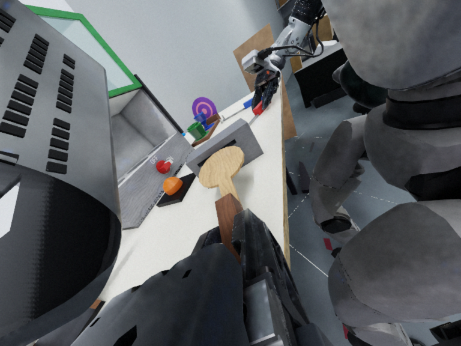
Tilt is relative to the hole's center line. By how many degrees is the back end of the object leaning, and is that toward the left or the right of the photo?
2.2°, toward the right.
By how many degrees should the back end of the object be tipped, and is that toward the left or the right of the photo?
2.2°, toward the left.
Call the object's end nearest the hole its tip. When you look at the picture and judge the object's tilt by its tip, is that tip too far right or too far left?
The tip is too far left.
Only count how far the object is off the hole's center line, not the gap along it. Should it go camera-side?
No.
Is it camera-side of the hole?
Yes.
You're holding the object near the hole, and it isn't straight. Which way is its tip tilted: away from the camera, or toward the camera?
toward
